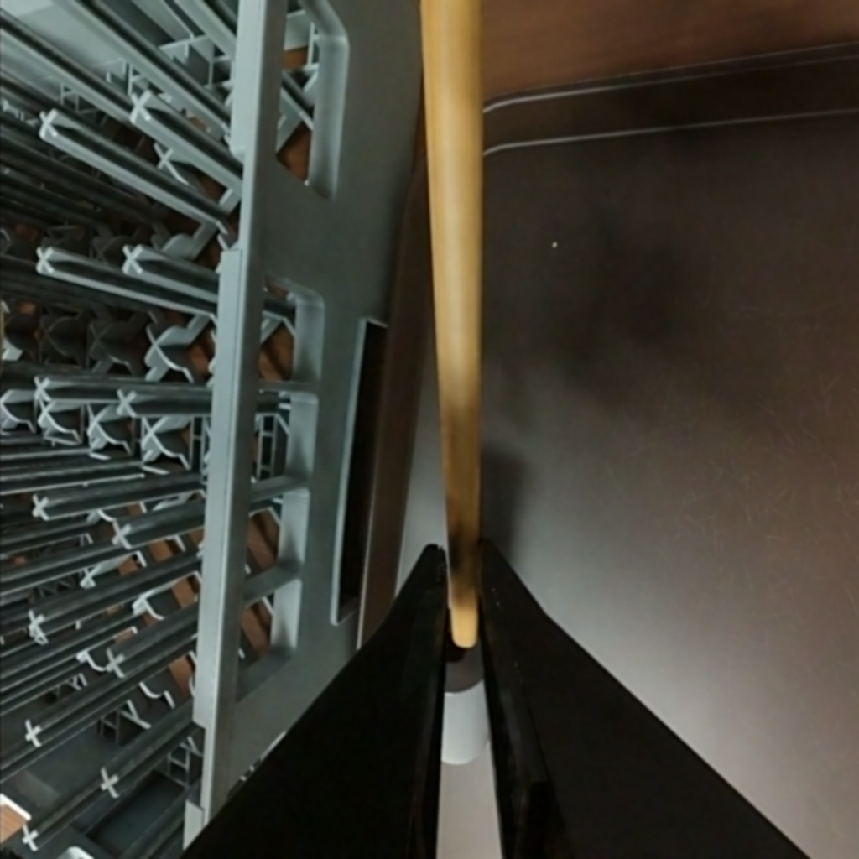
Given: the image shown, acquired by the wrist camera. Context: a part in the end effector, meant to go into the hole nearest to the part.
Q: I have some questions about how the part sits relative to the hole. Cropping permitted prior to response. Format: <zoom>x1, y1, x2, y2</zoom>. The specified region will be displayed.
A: <zoom>410, 590, 530, 710</zoom>
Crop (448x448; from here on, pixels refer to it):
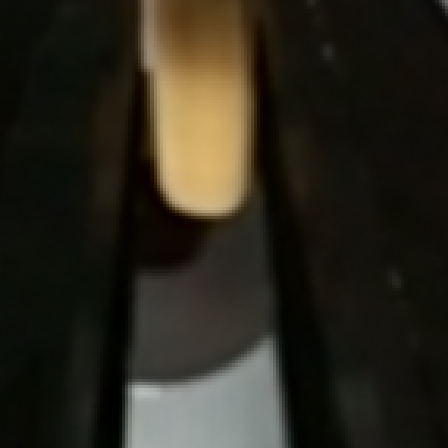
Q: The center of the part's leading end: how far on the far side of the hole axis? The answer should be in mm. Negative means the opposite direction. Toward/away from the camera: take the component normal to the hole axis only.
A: -2.9
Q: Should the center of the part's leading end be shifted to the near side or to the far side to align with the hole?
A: far side
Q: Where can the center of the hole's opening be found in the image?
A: [150, 214]
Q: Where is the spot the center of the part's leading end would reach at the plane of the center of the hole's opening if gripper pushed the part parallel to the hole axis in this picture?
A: [207, 247]
